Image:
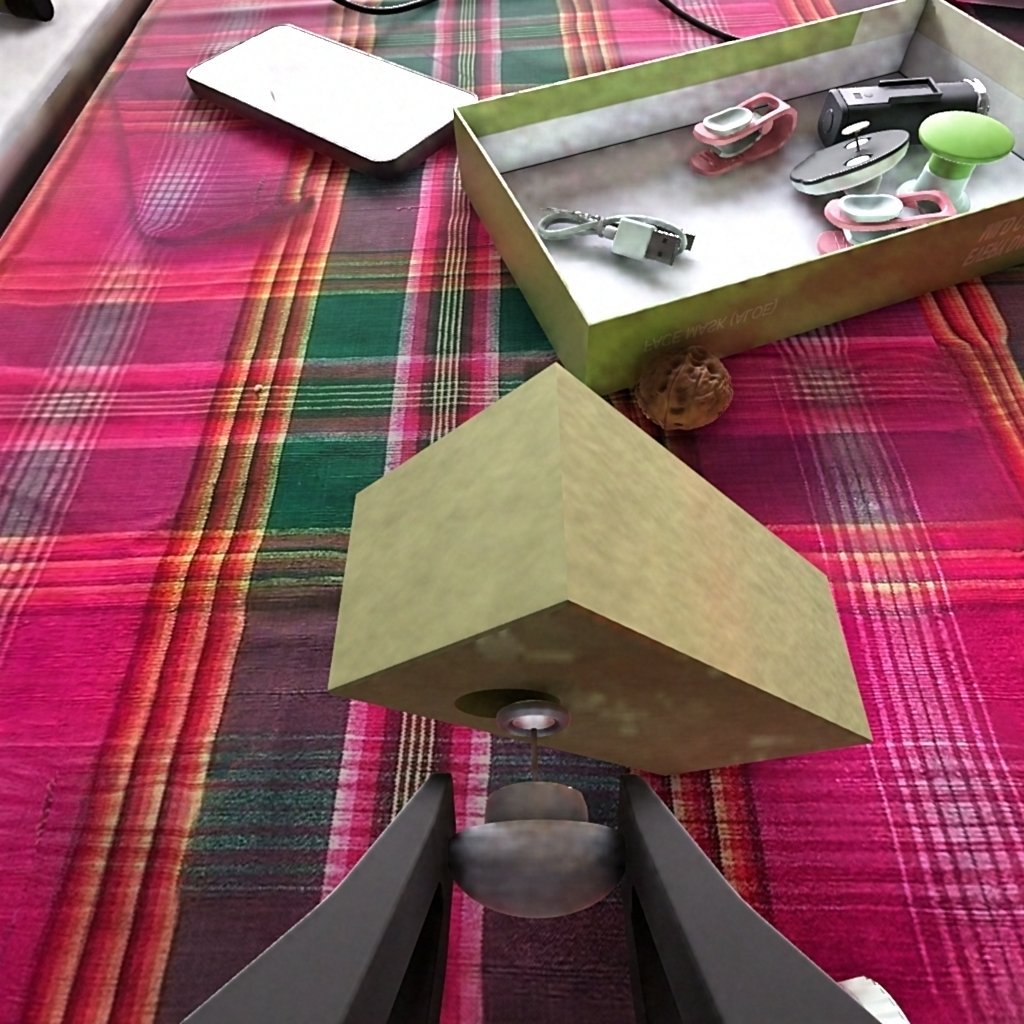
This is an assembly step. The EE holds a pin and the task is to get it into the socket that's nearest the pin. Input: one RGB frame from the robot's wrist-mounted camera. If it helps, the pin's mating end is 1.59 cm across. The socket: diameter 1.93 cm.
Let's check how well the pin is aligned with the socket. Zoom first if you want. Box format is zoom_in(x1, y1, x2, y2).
zoom_in(340, 630, 710, 1000)
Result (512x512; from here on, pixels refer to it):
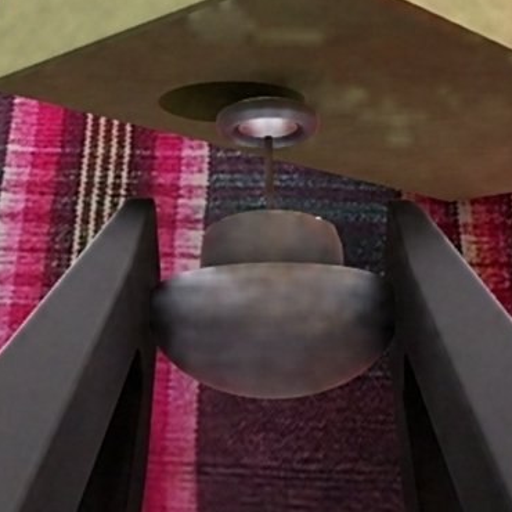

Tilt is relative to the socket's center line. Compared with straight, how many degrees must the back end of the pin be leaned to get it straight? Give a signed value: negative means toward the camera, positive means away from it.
+4.7°

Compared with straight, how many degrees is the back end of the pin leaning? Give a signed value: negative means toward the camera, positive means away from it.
-4.7°

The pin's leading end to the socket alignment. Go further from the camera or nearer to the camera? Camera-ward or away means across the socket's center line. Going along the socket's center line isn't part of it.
further

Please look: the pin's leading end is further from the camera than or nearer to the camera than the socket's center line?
nearer

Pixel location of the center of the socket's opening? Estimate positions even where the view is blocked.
[232, 103]

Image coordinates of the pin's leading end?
[267, 109]

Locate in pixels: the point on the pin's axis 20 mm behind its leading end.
[272, 288]

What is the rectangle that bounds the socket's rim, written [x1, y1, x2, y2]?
[158, 81, 306, 122]

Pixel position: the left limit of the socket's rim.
[158, 103]

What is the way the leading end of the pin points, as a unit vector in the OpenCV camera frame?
[-0.01, -0.80, 0.60]

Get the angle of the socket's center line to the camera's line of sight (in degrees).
74.3

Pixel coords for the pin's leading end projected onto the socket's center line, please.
[232, 123]

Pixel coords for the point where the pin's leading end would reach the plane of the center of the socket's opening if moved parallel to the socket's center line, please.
[267, 88]

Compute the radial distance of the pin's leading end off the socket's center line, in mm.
8
